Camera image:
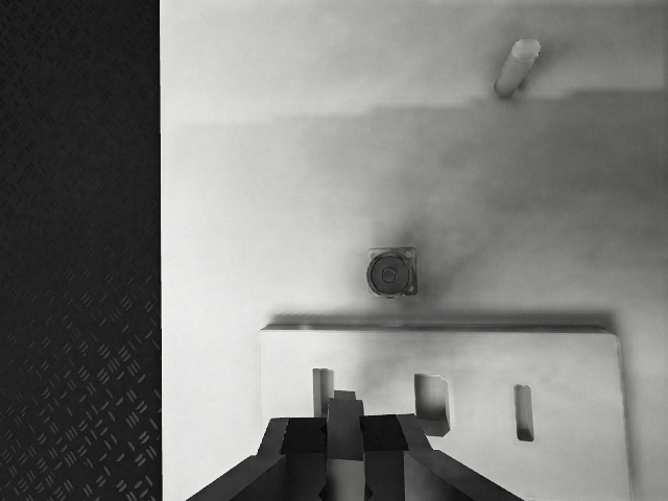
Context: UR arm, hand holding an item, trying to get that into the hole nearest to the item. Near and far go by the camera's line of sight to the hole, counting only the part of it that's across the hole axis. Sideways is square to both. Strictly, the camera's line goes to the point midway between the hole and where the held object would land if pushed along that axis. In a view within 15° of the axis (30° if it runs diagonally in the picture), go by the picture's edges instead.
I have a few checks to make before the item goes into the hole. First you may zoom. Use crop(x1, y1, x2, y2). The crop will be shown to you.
crop(240, 300, 430, 490)
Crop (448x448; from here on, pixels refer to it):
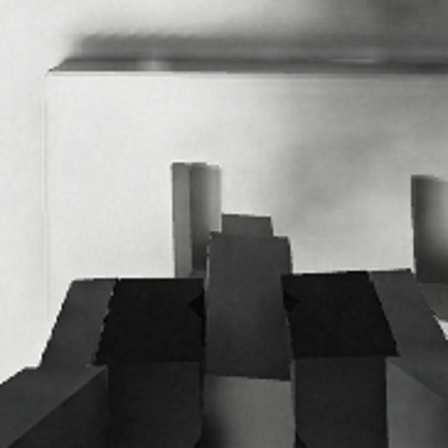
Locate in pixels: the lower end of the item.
x=241, y=285
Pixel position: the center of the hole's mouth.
x=197, y=232
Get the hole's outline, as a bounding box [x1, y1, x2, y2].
[170, 162, 225, 304]
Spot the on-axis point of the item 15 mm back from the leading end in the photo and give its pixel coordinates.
x=244, y=358
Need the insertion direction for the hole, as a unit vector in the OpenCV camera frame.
[0.22, 0.04, 0.97]
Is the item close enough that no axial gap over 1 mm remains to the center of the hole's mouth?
no
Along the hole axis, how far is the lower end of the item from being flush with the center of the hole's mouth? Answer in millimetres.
14.1 mm
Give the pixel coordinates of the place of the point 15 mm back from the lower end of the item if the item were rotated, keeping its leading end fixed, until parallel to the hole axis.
x=215, y=353
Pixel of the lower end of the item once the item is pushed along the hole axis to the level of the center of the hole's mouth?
x=259, y=237
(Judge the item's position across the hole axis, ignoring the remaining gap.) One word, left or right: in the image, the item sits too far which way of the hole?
right
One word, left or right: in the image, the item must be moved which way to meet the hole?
left
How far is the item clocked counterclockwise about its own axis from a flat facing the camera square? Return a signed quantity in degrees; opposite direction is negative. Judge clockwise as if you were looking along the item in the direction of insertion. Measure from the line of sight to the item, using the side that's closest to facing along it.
-7
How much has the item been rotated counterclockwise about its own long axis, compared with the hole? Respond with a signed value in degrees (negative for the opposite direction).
-6
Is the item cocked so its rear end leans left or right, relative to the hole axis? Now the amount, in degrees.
right, 11°
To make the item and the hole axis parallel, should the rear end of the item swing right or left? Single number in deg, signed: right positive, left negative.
-11
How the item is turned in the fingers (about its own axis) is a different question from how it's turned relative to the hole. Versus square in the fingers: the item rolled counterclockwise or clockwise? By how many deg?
clockwise, 6°
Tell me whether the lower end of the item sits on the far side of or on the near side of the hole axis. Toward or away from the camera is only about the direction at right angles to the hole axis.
near side
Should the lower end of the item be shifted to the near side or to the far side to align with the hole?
far side
